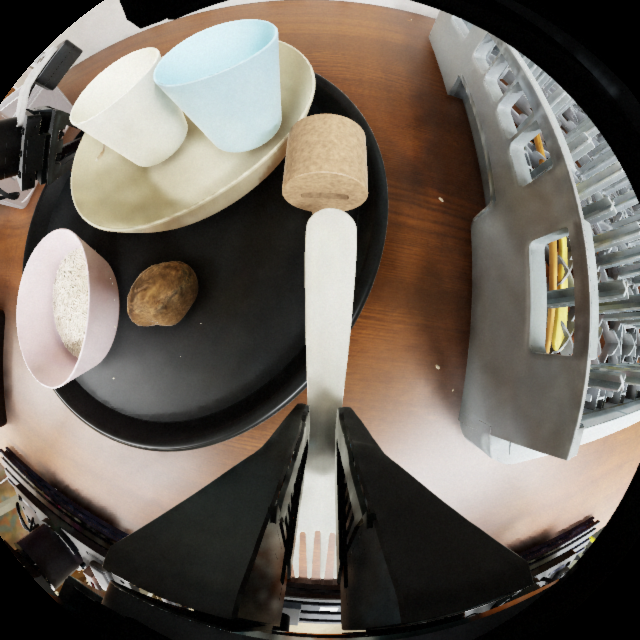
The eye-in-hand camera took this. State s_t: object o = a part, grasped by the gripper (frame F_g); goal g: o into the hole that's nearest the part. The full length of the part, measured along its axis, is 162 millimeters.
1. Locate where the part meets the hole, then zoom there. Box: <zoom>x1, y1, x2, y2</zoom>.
<zoom>170, 160, 440, 430</zoom>
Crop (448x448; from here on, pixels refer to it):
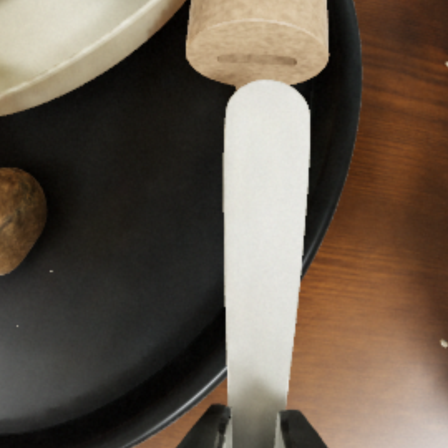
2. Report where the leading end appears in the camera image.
(269, 81)
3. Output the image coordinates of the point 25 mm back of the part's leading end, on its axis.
(266, 161)
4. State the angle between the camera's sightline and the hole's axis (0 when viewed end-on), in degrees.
61°
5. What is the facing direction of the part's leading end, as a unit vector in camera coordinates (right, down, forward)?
[0.05, -0.98, 0.21]
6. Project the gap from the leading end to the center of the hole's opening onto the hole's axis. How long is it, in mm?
10 mm
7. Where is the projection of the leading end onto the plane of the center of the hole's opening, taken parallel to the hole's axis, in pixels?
(270, 49)
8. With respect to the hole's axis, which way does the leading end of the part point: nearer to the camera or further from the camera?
further
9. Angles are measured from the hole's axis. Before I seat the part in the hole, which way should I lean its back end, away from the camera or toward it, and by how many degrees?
Away from the camera, by 10 degrees.
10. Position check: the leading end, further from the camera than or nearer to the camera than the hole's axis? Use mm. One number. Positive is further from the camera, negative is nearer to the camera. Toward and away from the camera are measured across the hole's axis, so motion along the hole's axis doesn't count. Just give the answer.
-6
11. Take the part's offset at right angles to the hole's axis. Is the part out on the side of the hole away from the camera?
No
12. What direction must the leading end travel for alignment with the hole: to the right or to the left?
left
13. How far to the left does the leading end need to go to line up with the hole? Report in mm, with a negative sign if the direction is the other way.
4
